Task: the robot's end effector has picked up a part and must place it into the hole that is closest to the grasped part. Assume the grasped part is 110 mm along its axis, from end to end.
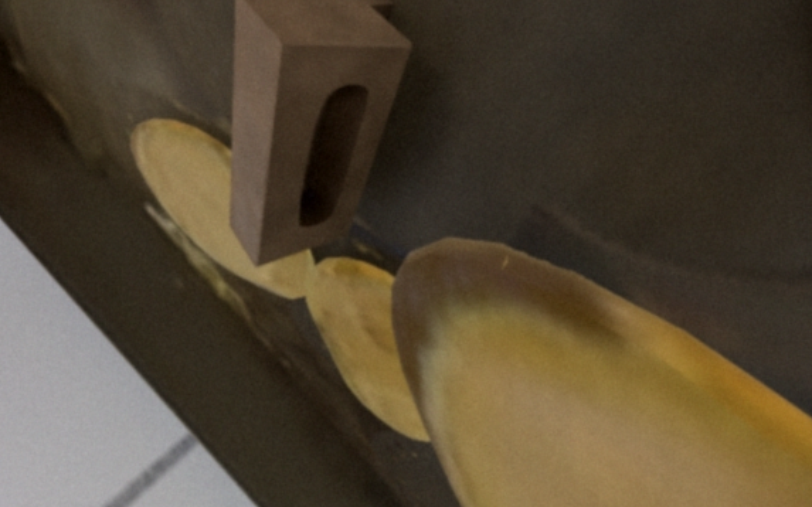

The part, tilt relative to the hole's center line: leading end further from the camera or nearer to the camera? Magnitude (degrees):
further, 1°
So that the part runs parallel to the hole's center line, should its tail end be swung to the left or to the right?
right
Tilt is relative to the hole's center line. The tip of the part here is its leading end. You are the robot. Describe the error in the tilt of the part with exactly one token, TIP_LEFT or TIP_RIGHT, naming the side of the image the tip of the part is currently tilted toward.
TIP_RIGHT
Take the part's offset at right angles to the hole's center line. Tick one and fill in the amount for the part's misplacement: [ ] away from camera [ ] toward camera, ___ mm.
Toward camera, 5.6 mm
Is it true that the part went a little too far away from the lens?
No
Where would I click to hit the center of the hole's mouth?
[328, 166]
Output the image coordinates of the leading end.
[407, 263]
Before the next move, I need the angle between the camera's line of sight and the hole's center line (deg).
53°
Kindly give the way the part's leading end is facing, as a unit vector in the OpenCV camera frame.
[-0.58, -0.72, 0.38]
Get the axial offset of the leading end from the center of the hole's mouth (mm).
33.5 mm
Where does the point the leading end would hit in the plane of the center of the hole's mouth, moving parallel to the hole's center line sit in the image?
[318, 154]
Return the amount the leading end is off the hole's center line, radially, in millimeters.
5.6 mm
